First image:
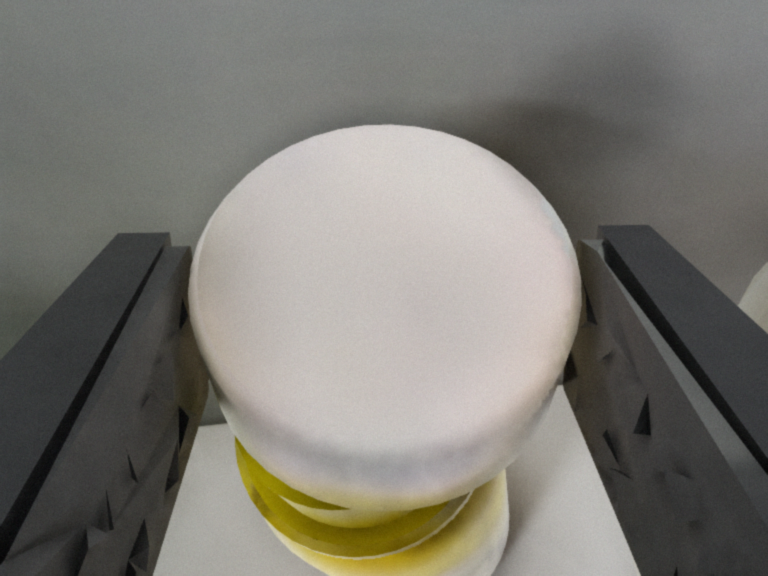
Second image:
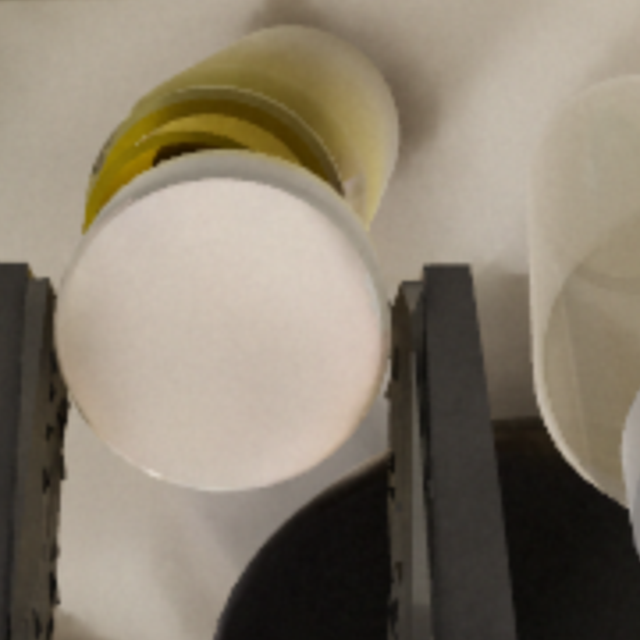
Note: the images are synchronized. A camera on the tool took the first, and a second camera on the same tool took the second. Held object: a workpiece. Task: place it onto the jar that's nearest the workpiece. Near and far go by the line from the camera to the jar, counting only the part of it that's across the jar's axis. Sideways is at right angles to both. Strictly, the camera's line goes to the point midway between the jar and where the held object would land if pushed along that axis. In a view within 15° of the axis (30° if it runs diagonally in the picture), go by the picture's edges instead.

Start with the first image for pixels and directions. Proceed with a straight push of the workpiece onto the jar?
No. Tilt the workpiece's rear end 10° to the left, pivoting on its leading end. Shift the workpiece 6.1 mm to the left and 4.6 mm away from the viewer. Then slide it straight on.
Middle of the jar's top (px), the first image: (341, 392)
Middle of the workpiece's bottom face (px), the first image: (384, 346)
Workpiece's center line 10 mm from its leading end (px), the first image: (384, 289)
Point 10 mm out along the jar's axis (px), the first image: (321, 360)
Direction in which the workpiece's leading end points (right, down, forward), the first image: [0.00, 0.53, 0.85]
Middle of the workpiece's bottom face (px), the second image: (228, 303)
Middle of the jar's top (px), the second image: (192, 243)
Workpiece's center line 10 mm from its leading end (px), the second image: (223, 327)
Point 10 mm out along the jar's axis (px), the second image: (170, 267)
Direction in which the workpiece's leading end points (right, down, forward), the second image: [0.07, -0.02, 1.00]
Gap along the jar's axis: 16.1 mm
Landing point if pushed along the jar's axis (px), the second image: (257, 260)
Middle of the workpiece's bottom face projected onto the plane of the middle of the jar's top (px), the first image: (407, 402)

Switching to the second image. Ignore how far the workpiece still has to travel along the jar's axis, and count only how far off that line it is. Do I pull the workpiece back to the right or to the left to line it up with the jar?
left

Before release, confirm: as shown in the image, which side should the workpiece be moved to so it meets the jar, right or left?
Left

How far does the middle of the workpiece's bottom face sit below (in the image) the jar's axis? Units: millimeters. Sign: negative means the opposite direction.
1.5

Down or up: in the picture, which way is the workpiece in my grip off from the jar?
down

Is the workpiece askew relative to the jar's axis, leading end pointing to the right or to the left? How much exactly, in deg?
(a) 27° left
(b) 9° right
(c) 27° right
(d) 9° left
d
